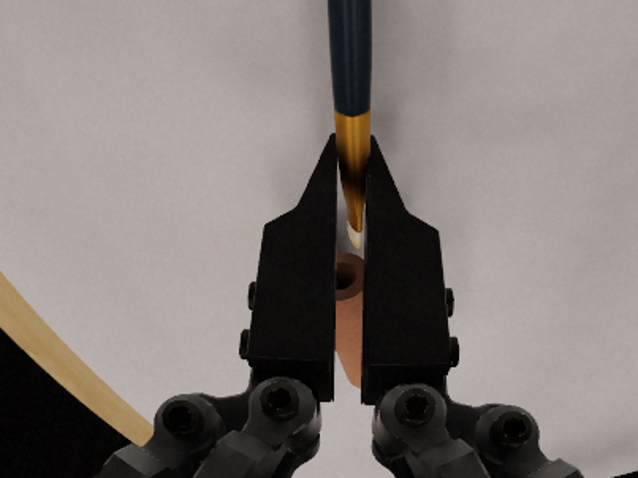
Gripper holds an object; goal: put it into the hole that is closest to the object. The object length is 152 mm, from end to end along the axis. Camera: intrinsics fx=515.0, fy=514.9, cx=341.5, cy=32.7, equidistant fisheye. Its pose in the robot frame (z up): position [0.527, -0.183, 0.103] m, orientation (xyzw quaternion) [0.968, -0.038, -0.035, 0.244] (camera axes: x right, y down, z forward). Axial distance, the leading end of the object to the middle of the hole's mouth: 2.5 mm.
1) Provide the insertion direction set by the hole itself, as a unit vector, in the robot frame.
[0.07, -1.00, 0.00]
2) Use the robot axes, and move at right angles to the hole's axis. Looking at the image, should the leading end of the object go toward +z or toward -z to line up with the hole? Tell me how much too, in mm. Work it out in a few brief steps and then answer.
Move to the right ≈ -5.8 mm, along [0.97, 0.07, -0.24]
Move away from the viewer ≈ -6.6 mm, along [-0.24, -0.02, -0.97]
z: -5.8 × -0.24 + -6.6 × -0.97 = 7.8 mm
Answer: 7.8 mm +z
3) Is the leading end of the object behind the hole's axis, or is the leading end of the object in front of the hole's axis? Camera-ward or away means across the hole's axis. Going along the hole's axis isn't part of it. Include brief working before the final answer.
Leading end at x=355, y=245, hole at x=339, y=275
Gap along the axis ≈ 2.5 mm
Pushed straight in, it lands at x=356, y=250
Its miss has a component of 20.1 px away from the viewer
Scale that way ≈ 3.06 px/mm
Offset = 20.1 / 3.06 = 6.6 mm
Answer: Behind
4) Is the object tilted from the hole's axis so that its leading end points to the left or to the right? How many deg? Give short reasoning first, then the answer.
Leading end at x=355, y=245
50 mm back along its center line: x=351, y=81
If it were straight, that would be at x=317, y=85
The difference has a component of 33.8 px to the right
At about 5.12 px/mm, that's 33.8 / 5.12 = 6.6 mm
Its tail end leans asin(6.6 / 50) = 8° that way, so its leading end points to the left
Answer: 8° left
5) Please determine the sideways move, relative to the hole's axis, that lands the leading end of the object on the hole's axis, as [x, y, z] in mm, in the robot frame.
[-4.0, -0.3, 7.8]
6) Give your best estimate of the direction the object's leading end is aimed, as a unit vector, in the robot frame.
[-0.06, -1.00, 0.01]
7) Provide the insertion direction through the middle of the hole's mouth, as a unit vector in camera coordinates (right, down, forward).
[0.16, 0.87, 0.46]
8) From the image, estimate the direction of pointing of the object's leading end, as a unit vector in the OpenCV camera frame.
[0.03, 0.89, 0.46]
